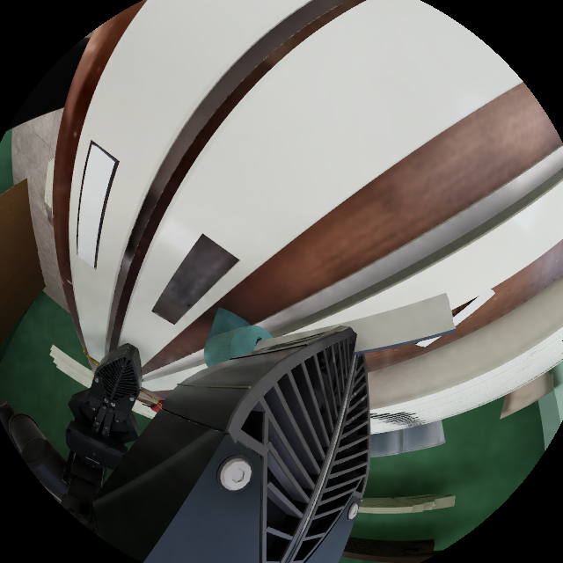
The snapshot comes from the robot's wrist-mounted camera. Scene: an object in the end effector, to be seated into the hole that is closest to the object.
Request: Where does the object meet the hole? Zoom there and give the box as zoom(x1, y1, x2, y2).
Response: zoom(190, 300, 290, 400)
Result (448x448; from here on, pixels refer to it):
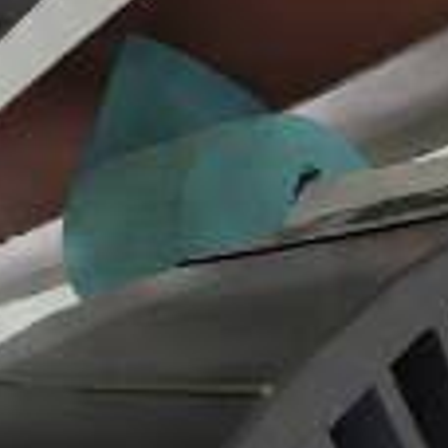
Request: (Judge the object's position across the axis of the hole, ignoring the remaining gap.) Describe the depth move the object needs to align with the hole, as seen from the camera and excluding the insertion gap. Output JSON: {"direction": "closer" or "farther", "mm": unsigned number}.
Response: {"direction": "farther", "mm": 5}
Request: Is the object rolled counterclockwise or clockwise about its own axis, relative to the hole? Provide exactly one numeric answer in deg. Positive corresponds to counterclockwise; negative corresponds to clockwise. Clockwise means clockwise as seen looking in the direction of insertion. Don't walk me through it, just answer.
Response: -21
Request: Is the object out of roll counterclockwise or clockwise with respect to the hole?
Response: Clockwise
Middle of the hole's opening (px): (292, 231)
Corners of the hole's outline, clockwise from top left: (304, 162), (320, 170), (280, 303), (263, 296)
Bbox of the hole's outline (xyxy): [263, 162, 320, 303]
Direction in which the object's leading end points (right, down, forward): [-0.72, 0.31, 0.63]
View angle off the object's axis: 39°
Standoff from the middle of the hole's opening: 5 mm
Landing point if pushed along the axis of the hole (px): (250, 237)
